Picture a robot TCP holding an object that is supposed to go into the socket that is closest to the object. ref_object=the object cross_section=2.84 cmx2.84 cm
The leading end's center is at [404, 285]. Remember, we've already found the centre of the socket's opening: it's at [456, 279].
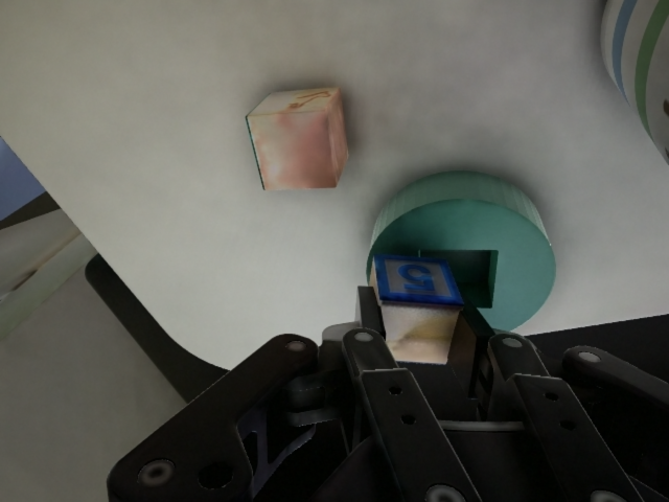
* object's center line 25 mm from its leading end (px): [413, 327]
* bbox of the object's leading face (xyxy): [364, 252, 446, 315]
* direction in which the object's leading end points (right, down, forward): [0.01, -0.52, 0.86]
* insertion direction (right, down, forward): [0.18, -0.58, 0.80]
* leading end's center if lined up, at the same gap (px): [457, 290]
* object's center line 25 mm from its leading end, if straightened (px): [400, 330]
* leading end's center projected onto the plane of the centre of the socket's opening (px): [404, 275]

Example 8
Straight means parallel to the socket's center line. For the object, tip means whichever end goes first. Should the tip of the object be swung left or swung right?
It should be swung right.

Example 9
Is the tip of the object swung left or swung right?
It's swung left.

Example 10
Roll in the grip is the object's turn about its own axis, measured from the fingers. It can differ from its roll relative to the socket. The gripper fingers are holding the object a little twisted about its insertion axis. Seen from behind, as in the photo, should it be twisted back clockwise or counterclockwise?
Counterclockwise

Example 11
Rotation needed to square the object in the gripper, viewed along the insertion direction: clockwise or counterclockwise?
Counterclockwise

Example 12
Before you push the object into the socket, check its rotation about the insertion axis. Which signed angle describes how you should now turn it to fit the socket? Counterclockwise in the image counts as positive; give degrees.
+12°

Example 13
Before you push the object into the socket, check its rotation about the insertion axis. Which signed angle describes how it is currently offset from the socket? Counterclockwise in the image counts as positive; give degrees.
-12°

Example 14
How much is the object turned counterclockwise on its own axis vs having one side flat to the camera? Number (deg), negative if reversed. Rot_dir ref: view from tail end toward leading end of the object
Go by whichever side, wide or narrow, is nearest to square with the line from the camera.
-20

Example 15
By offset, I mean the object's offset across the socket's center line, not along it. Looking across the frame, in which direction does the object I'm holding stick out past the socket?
To the left.

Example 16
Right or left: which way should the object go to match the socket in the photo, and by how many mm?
Right, 20.6 mm

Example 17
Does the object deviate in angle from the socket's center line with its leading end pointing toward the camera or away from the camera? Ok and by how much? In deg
away, 4°

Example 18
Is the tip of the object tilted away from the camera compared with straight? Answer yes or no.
yes
